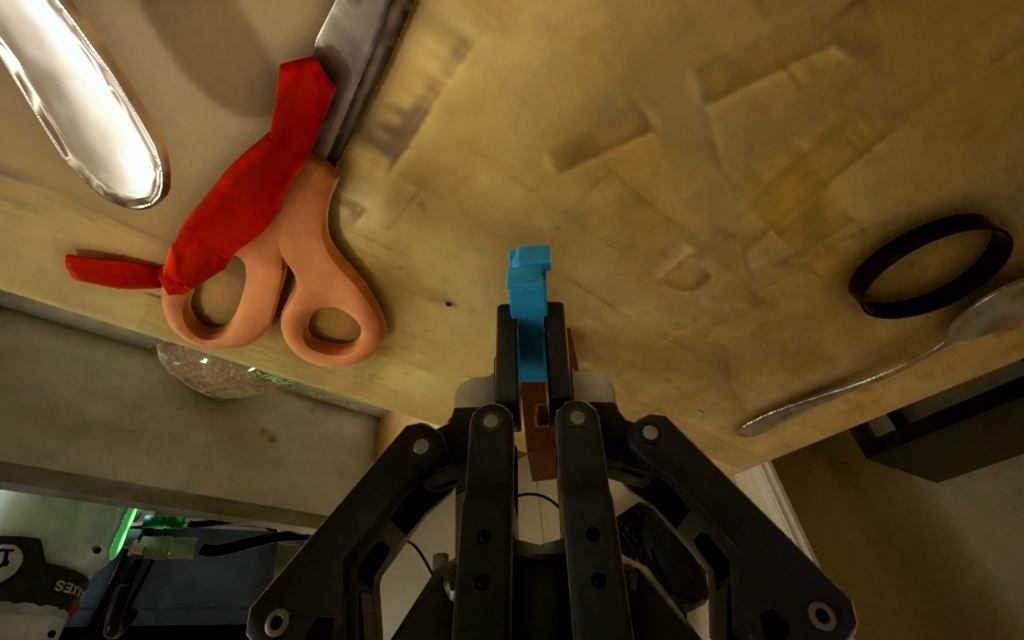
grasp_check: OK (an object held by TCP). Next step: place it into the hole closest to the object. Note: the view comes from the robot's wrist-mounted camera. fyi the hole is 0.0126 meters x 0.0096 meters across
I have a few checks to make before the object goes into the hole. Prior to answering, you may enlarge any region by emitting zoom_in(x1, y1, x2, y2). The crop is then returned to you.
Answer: zoom_in(440, 260, 620, 440)
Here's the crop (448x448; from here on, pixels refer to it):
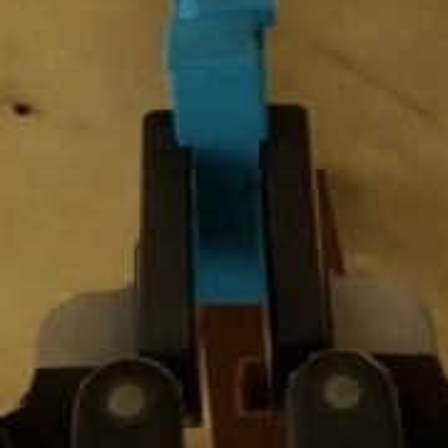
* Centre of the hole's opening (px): (276, 383)
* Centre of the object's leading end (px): (234, 281)
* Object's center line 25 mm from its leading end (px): (226, 175)
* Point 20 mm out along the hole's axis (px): (271, 319)
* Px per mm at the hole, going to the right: 5.9
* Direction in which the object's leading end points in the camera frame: [0.08, 0.67, 0.74]
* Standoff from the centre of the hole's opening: 0.0276 m
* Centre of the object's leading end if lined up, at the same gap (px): (268, 293)
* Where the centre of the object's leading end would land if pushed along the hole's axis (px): (246, 372)
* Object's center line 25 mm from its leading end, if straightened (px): (222, 179)

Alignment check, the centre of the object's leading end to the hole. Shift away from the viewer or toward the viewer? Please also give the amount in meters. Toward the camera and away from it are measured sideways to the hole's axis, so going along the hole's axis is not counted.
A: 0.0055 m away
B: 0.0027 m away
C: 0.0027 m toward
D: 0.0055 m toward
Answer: C

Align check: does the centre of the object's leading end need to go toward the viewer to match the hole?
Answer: Yes

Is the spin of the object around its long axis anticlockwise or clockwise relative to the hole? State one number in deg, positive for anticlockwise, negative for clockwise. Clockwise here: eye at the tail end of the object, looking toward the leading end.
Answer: -6

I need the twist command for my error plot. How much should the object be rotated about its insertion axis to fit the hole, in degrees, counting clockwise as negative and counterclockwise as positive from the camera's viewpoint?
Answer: 6°

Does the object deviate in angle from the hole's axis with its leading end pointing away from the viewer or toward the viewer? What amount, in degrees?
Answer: 1° toward

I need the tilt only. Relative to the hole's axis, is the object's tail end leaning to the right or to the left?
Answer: Right

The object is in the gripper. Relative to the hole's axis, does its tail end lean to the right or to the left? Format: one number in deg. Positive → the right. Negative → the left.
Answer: 2
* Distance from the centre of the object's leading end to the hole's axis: 0.0056 m
